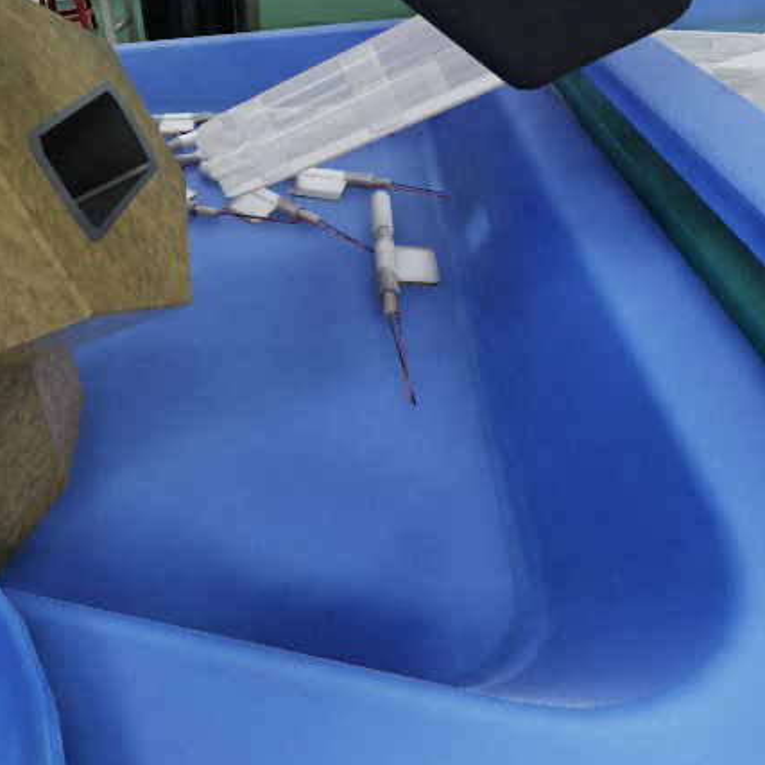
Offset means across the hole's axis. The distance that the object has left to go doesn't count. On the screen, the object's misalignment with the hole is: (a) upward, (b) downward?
(b) downward

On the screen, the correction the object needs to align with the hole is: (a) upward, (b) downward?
(a) upward

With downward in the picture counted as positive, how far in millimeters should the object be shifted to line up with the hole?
-7.6 mm

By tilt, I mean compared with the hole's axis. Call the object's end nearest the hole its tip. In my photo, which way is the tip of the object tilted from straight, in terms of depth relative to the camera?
Toward the camera

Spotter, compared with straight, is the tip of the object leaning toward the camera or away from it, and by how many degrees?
Toward the camera, 4°

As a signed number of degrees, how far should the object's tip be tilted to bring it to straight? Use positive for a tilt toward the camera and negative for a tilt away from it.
-4°

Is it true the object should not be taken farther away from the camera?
Yes

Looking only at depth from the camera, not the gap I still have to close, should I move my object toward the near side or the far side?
Toward the near side.
